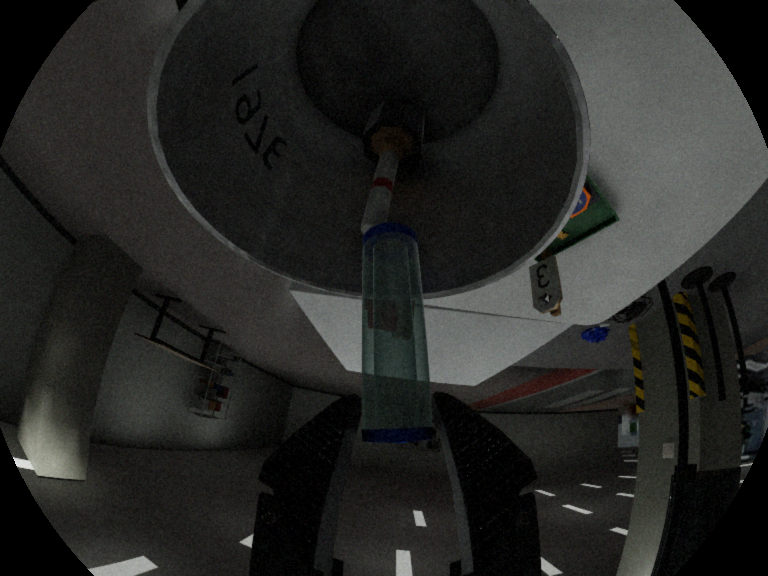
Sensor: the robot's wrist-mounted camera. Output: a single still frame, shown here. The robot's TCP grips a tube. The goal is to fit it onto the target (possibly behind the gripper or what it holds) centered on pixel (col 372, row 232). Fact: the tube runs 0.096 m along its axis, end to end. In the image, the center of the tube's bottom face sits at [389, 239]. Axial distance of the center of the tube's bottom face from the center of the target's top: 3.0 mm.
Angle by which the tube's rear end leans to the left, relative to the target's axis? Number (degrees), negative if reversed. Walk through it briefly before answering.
Leading end at [389, 239]
50 mm back along its center line: [393, 332]
If it were straight, that would be at [373, 331]
The difference has a component of 19.7 px to the right
At about 2.3 px/mm, that's 19.7 / 2.3 = 8.6 mm
Its rear end leans asin(8.6 / 50) = 10° that way, so its leading end points to the left
=> -10

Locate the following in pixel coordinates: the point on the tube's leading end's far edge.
[386, 255]

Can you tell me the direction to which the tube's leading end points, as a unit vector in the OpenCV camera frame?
[-0.02, -0.88, 0.47]

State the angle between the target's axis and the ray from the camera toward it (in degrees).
52

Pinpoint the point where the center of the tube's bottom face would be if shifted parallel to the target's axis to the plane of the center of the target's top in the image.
[390, 235]
